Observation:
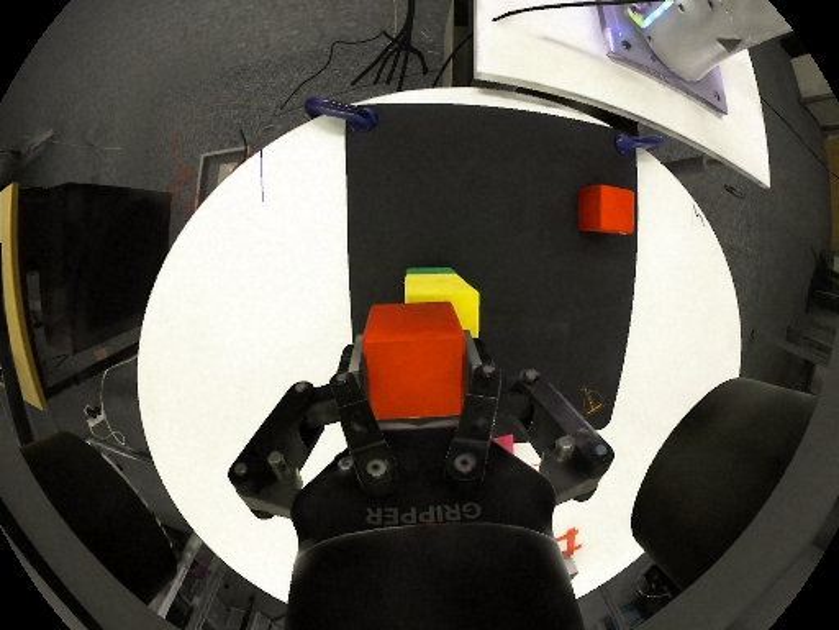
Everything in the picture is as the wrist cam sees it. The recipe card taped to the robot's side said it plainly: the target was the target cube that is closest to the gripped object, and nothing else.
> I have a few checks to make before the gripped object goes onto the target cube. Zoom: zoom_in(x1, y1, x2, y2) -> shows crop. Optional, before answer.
zoom_in(260, 180, 510, 430)
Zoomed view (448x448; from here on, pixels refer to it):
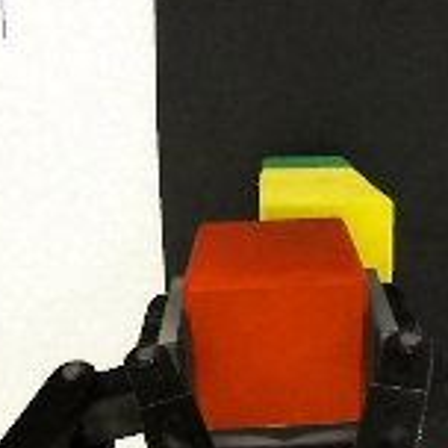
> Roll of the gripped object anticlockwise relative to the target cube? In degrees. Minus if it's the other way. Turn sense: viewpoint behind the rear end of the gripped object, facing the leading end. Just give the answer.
1
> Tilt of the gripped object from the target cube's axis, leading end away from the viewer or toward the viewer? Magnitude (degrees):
8 degrees toward
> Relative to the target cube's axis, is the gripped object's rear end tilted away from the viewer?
yes
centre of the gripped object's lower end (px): (274,284)
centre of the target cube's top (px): (328,266)
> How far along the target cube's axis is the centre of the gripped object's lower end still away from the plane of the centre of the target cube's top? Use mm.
Hard to tell from this far: probably 0 to 19 mm. A closer look would help.
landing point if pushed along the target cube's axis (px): (273,275)
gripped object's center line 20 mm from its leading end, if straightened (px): (275,303)
